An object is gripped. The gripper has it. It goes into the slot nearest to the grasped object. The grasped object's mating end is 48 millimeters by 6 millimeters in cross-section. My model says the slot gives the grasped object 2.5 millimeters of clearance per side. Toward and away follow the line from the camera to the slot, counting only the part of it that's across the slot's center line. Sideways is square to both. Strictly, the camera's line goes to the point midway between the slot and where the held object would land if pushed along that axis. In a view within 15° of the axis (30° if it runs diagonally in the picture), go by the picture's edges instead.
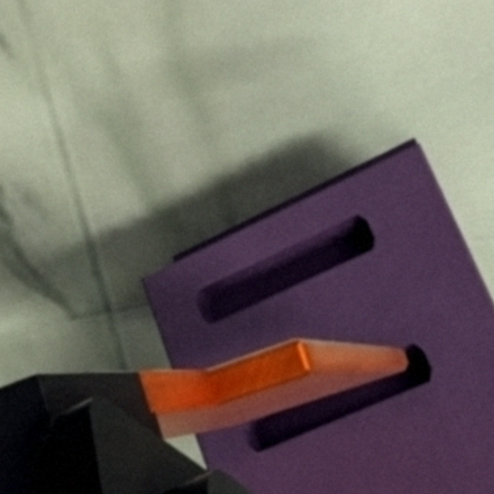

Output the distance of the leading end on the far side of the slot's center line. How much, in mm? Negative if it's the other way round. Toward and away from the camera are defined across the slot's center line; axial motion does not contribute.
0.4
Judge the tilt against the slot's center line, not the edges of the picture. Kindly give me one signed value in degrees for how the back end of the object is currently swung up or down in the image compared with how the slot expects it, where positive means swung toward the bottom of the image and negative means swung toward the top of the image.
+8°
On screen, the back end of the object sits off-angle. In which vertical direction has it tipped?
Down
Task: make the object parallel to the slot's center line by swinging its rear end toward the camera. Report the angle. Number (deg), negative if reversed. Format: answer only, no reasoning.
-5
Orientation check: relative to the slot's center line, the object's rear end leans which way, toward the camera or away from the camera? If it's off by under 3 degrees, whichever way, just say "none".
Toward
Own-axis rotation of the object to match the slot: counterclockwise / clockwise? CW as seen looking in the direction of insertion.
Counterclockwise
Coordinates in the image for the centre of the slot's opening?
x=333, y=399
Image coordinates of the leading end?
x=314, y=387
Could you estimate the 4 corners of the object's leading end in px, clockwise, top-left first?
x=223, y=404, x=403, y=345, x=411, y=368, x=230, y=427
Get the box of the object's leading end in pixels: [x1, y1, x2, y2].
[223, 345, 411, 427]
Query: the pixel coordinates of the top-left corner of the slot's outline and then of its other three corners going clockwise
x=238, y=418, x=419, y=340, x=435, y=378, x=252, y=454
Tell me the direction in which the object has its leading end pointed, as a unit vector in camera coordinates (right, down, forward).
[0.36, 0.01, 0.93]
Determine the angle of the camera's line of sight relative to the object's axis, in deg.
13 degrees
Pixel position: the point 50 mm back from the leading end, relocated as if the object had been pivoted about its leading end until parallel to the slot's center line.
x=253, y=352
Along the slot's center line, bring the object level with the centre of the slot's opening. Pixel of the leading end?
x=332, y=397
